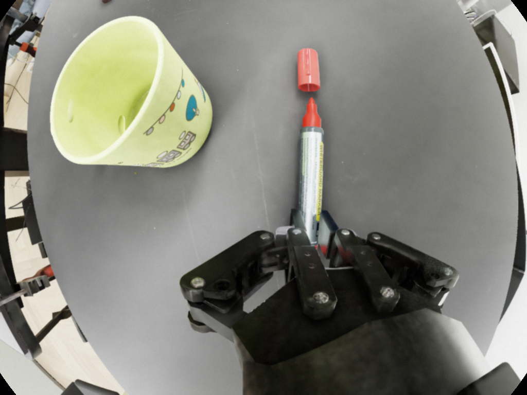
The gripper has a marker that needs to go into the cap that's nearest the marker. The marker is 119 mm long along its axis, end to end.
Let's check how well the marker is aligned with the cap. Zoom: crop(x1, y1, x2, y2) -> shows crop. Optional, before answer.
crop(260, 50, 360, 150)
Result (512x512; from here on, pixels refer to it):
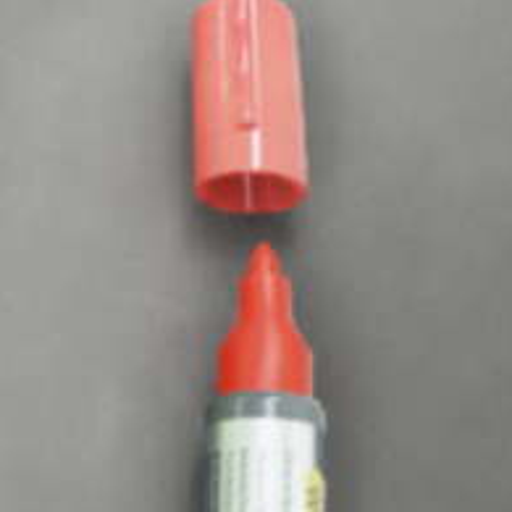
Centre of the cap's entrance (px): [250, 193]
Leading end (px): [263, 243]
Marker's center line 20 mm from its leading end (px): [264, 364]
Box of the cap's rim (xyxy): [202, 174, 298, 210]
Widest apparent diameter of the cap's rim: 95 px
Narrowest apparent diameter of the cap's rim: 37 px
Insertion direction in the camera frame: [0.02, -1.00, -0.09]
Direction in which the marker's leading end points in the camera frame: [0.03, -1.00, -0.07]
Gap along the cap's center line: 9.7 mm
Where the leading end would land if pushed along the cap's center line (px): [261, 187]
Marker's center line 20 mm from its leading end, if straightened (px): [265, 365]
